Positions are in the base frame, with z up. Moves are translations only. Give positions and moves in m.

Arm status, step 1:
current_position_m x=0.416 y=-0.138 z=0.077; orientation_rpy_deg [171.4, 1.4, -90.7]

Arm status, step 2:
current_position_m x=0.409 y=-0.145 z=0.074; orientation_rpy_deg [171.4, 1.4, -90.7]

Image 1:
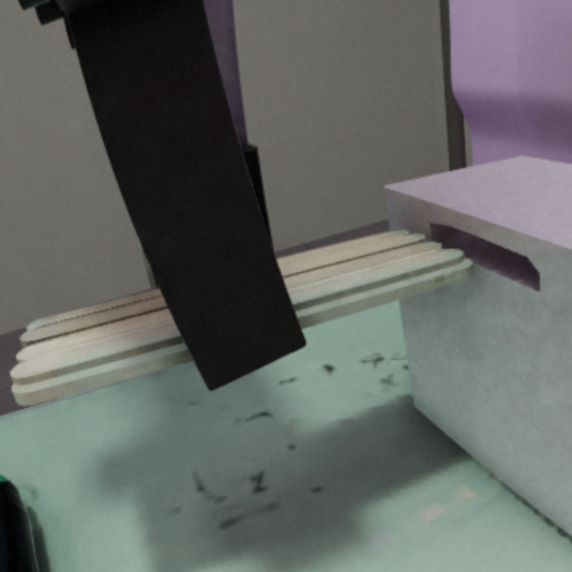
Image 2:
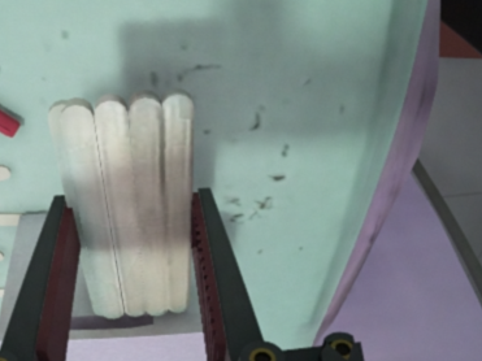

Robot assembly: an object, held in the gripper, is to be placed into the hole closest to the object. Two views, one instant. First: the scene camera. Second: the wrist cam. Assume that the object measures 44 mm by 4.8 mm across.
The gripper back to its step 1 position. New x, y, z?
x=0.416 y=-0.138 z=0.077
